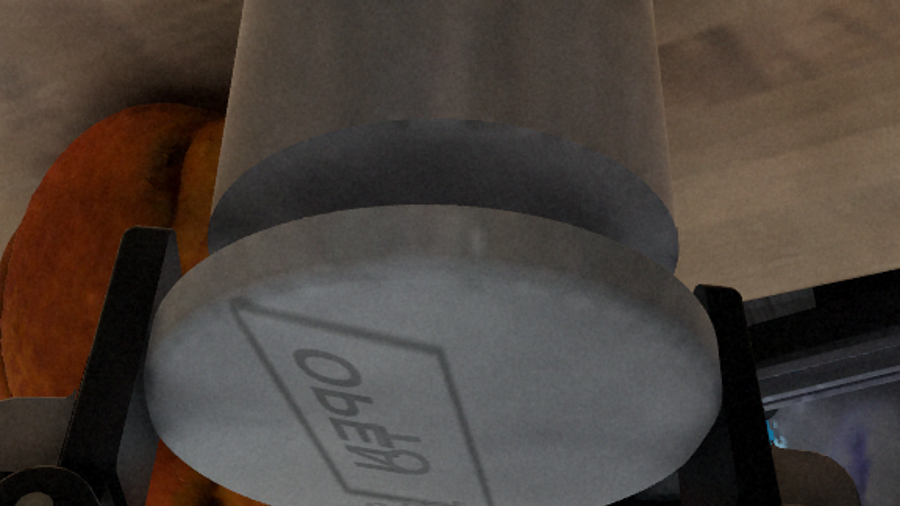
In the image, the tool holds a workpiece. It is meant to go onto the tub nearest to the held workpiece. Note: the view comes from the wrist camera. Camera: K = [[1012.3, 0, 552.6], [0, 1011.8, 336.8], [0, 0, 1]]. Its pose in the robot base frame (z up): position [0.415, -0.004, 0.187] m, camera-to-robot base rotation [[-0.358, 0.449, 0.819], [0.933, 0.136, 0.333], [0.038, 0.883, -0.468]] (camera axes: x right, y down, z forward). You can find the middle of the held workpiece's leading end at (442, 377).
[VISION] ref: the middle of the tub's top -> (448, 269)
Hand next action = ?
Swing the workpiece's tail end 4 degrees away from the viewer, pivoting on its leading end. Move the workpiece 5.4 mm away from the viewer. Then slide it straight on.

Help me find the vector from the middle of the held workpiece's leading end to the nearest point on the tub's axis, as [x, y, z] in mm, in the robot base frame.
[5.0, 2.1, 0.0]

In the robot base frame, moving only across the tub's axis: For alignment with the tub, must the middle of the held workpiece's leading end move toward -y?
no

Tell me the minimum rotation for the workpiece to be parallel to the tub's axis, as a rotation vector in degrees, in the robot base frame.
[-1, 4, 0]

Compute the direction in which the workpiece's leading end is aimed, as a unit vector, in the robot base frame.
[0.06, 0.02, -1.00]

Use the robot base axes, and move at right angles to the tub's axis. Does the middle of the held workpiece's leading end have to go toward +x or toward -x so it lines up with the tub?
+x

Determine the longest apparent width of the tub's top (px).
470 px

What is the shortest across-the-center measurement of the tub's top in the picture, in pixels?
249 px

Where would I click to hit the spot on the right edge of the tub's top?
(675, 274)

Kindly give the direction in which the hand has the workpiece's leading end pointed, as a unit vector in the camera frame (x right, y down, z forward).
[-0.04, -0.85, 0.52]

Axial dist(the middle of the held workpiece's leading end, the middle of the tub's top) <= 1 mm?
no

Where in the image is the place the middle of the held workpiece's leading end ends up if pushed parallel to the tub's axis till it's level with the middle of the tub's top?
(443, 250)
